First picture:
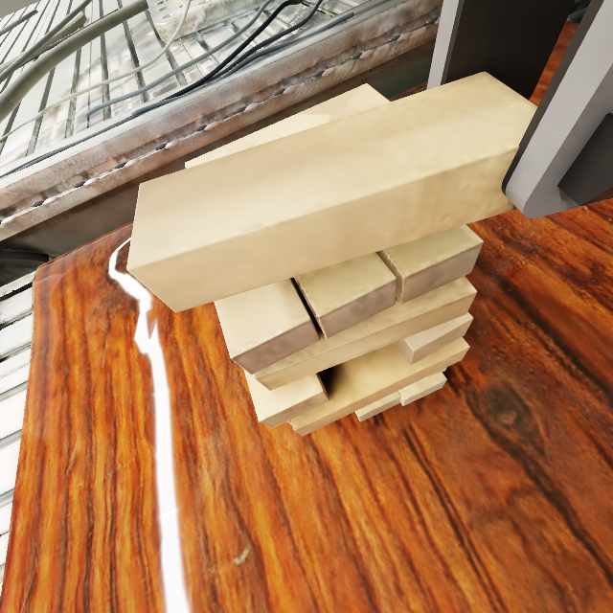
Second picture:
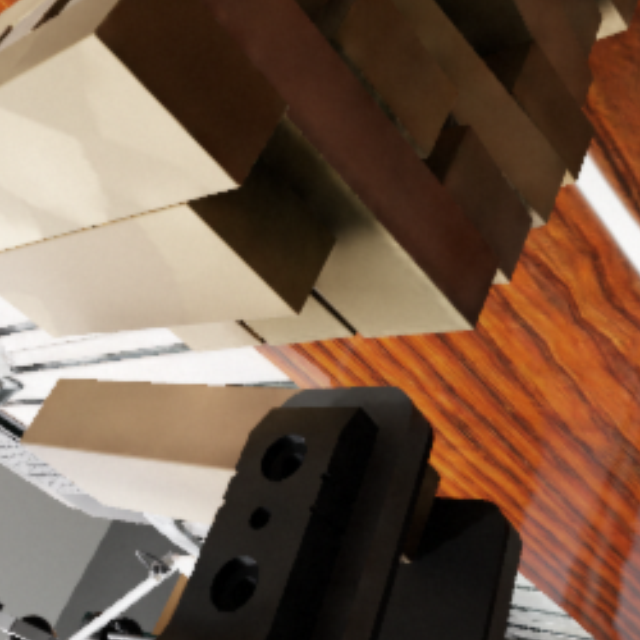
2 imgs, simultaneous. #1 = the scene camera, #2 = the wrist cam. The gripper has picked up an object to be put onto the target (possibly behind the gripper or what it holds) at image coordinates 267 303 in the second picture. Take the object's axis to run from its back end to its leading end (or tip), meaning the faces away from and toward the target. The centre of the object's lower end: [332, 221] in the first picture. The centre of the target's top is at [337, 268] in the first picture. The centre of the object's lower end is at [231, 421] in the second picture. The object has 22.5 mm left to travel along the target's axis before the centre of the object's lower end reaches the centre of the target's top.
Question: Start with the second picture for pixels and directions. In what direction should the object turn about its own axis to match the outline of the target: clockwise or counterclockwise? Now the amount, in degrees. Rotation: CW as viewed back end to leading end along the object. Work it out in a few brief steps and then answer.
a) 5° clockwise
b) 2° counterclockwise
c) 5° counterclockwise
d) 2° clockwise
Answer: Across its leading end, its midline runs from [189, 382] to [269, 456]
Matched to the target, that would run from [185, 382] to [272, 457]
So it's rolled about 5° clockwise
Answer: c
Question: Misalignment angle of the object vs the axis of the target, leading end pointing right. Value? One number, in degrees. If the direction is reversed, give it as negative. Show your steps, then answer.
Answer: Leading end at [231, 421]
10 mm back along its center line: [206, 471]
If it were straight, that would be at [205, 471]
The difference has a component of 1.2 px right
At about 5.85 px/mm, that's 1.2 / 5.85 = 0.2 mm
Its back end leans asin(0.2 / 10) = 1° that way, so its leading end points left
Answer: -1
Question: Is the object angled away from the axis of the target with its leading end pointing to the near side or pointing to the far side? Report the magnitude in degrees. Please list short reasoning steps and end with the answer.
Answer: Leading end at [231, 421]
10 mm back along its center line: [206, 471]
If it were straight, that would be at [205, 471]
The difference has a component of 0.4 px to the near side
At about 1.57 px/mm, that's 0.4 / 1.57 = 0.3 mm
Its back end leans asin(0.3 / 10) = 2° that way, so its leading end points to the far side
Answer: Far side, 2°
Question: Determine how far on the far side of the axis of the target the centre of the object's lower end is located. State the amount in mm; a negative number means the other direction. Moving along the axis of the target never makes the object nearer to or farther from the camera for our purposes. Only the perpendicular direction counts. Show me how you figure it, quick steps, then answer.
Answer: The second picture: leading end at [231, 421], target at [267, 303]
The first picture: leading end at [332, 221], target at [337, 268]
Let g be the gap along the axis, d the offset away from the second picture's camera, and s the offset to the right in the second picture
s ≈ 4.0 mm
In the second picture it looks 21.3 mm out along the axis: 0.9 g + 0.44 d - 0.01 s = 21.3
In the first picture it looks 10.4 mm out along the axis: 0.62 g - 0.57 d - 0.53 s = 10.4
Solving: g = 22.5 mm, d = 2.5 mm
Answer: 2.5
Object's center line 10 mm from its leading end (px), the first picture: [326, 183]
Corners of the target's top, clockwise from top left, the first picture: [286, 254], [360, 225], [397, 284], [310, 318]
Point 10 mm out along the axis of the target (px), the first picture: [332, 245]
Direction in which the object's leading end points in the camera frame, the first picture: [0.19, 0.51, 0.84]
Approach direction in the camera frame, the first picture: [0.22, 0.50, 0.84]
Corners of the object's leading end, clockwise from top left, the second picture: [58, 376], [369, 390], [443, 476], [138, 442]
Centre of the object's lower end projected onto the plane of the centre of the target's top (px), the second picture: [283, 319]
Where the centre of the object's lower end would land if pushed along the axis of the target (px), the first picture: [343, 279]
